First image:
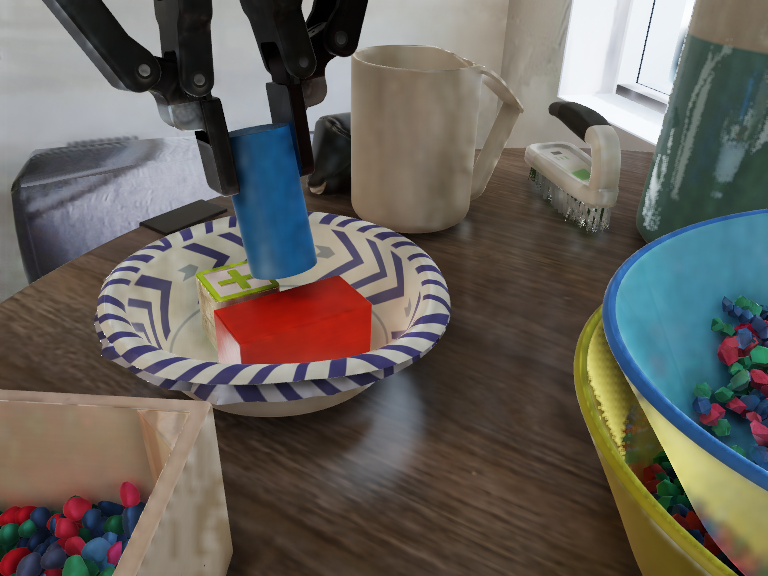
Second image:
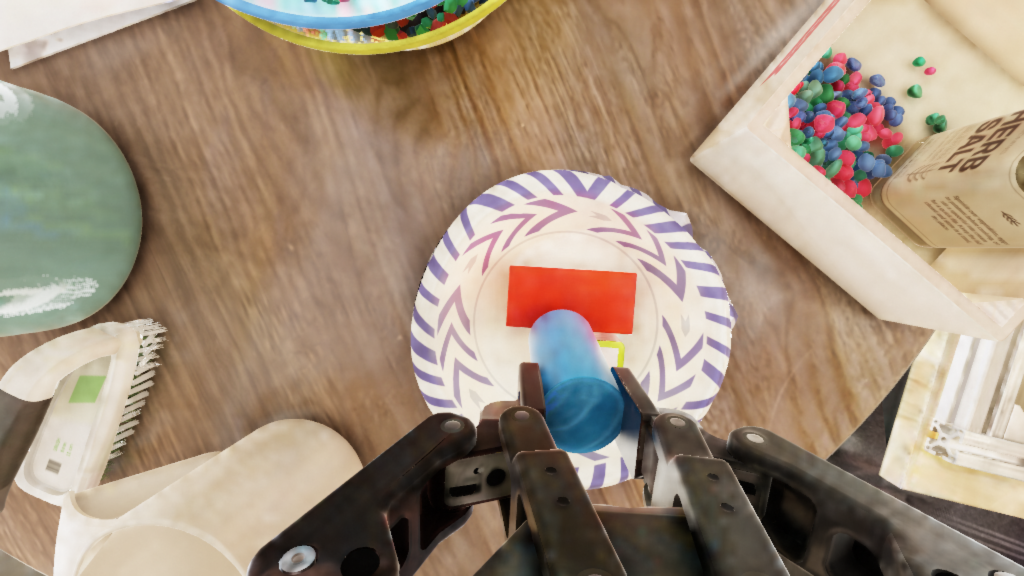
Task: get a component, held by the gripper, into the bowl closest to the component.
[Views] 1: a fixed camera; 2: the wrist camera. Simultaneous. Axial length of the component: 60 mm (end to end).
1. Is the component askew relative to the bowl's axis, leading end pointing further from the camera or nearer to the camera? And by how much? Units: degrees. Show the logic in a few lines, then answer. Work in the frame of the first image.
If it were straight, the component would be seen about 61° from end-on
It's seen about 73° from end-on
Its rear end leans 73 - 61 = 12° further from the camera, so its leading end points nearer to the camera
Answer: Nearer, 12°

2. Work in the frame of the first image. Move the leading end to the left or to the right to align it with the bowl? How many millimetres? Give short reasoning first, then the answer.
Leading end at (284, 268), bowl at (279, 279)
Gap along the axis ≈ 4.7 mm
Pushed straight in, it lands at (284, 277)
Its miss has a component of 5.2 px to the right
Scale that way ≈ 2.31 px/mm
Offset = 5.2 / 2.31 = 2.3 mm
Answer: Left, 2.3 mm

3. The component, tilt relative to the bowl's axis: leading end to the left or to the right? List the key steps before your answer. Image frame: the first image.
Leading end at (284, 268)
50 mm back along its center line: (258, 154)
If it were straight, that would be at (278, 157)
The difference has a component of 20.3 px to the left
At about 2.51 px/mm, that's 20.3 / 2.51 = 8.1 mm
Its rear end leans asin(8.1 / 50) = 9° that way, so its leading end points to the right
Answer: Right

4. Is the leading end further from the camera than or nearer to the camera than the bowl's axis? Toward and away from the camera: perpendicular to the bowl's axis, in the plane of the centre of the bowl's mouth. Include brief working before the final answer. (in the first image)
Leading end at (284, 268), bowl at (279, 279)
Gap along the axis ≈ 4.7 mm
Pushed straight in, it lands at (284, 277)
Its miss has a component of 1.8 px further from the camera
Scale that way ≈ 1.12 px/mm
Offset = 1.8 / 1.12 = 1.6 mm
Answer: Further

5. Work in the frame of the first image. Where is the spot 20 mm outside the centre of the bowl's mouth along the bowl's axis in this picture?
(277, 238)

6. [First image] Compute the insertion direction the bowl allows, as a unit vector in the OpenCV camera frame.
[-0.03, 0.86, 0.51]

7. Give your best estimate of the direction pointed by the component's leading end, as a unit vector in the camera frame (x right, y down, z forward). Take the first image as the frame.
[0.16, 0.92, 0.35]

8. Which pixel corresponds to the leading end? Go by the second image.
(560, 339)

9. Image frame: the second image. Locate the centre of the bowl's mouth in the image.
(566, 336)

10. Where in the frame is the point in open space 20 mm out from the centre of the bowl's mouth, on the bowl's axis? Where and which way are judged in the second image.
(569, 345)

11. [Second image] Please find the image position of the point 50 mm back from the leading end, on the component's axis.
(577, 400)

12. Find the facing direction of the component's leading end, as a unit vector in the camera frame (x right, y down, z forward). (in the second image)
[-0.01, -0.31, 0.95]

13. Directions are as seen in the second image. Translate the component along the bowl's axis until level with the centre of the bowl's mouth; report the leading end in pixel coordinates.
(560, 337)
